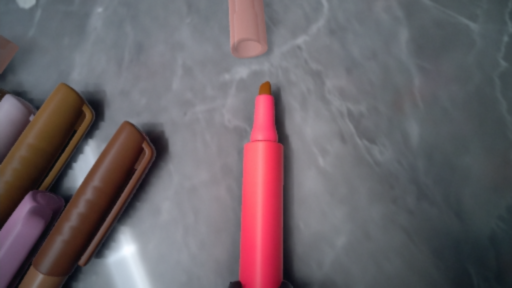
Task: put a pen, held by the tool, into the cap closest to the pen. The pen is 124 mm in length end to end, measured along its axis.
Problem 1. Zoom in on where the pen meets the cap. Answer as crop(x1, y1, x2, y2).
crop(180, 0, 340, 160)
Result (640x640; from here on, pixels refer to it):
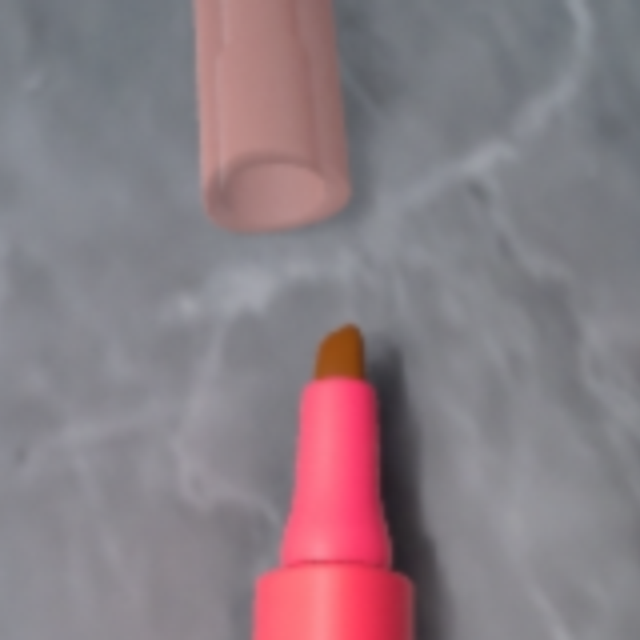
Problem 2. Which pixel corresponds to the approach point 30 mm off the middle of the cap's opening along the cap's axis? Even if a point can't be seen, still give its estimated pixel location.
(292, 470)
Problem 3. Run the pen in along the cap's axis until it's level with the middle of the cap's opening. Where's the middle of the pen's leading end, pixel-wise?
(334, 191)
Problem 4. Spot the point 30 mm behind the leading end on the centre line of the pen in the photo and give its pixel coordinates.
(339, 615)
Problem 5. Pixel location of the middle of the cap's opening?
(273, 195)
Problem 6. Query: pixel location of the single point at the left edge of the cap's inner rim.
(221, 200)
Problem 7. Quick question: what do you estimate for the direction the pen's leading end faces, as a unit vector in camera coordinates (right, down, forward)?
[0.03, -0.98, 0.19]
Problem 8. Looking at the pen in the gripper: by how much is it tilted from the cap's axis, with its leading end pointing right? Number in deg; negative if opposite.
+6
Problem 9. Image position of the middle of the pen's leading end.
(345, 323)
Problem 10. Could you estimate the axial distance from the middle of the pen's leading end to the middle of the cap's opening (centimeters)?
1.49 cm
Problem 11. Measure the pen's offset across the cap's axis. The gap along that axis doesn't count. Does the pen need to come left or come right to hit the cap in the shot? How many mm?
Left, 6.4 mm
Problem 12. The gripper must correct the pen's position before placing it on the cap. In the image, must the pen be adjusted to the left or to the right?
To the left
